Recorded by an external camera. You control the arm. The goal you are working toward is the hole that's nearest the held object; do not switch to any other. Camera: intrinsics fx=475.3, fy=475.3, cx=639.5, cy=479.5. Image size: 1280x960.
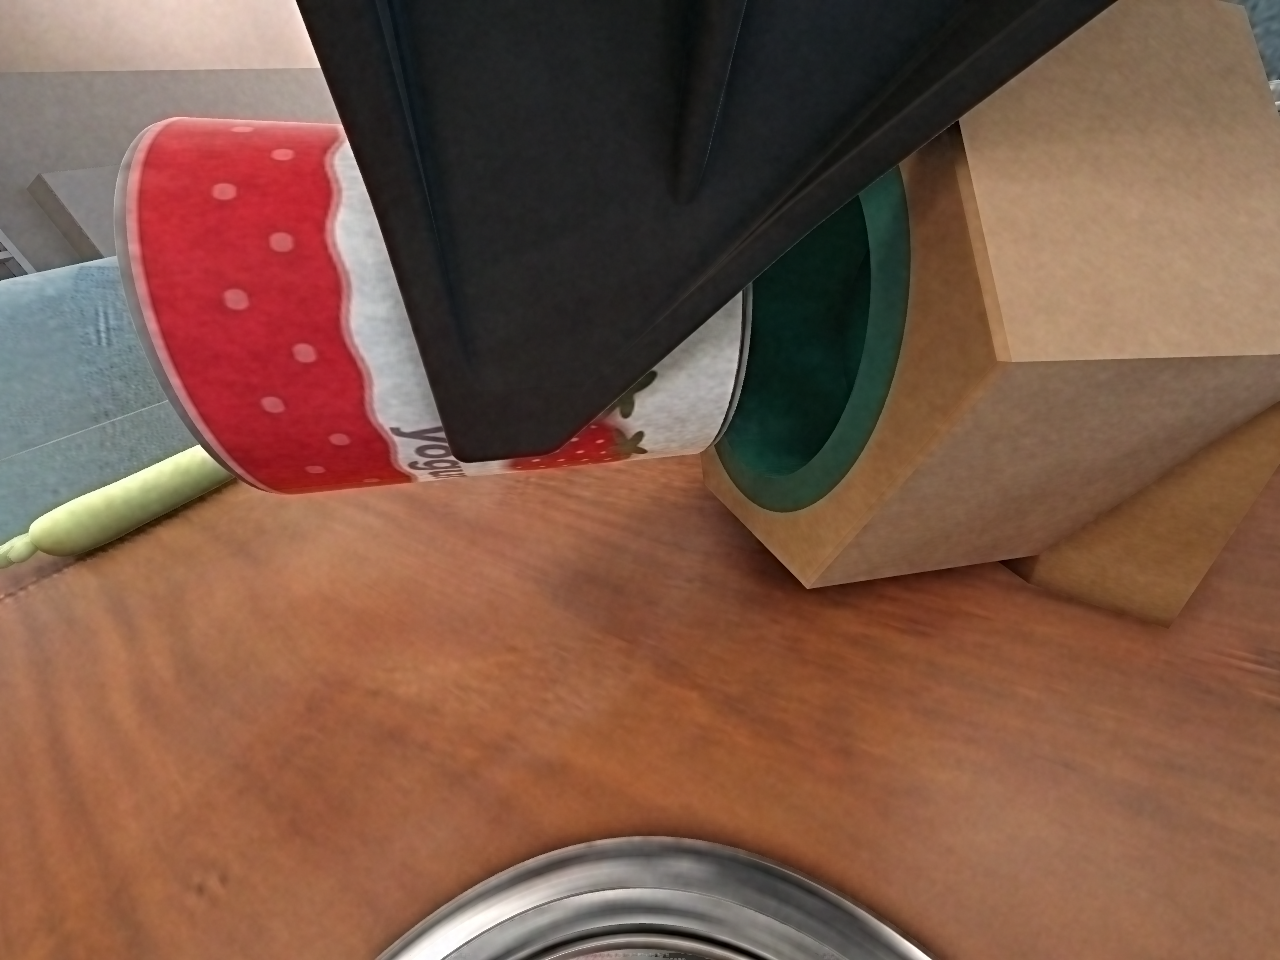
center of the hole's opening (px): (763, 325)
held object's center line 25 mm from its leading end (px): (532, 318)
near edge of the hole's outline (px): (867, 328)
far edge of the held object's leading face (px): (654, 314)
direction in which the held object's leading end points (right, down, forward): [0.97, -0.11, 0.21]
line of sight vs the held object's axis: 71 degrees
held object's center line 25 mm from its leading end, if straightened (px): (532, 313)
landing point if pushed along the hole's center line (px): (752, 313)
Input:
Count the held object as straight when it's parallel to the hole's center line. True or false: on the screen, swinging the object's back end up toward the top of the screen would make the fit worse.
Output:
False
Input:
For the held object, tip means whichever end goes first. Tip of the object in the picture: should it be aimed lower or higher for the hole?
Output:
lower
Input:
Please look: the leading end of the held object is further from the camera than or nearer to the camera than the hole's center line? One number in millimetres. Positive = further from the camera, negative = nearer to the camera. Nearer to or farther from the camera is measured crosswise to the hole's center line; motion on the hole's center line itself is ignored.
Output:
4
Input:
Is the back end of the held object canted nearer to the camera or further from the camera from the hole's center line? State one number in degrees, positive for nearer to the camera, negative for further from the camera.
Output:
-1
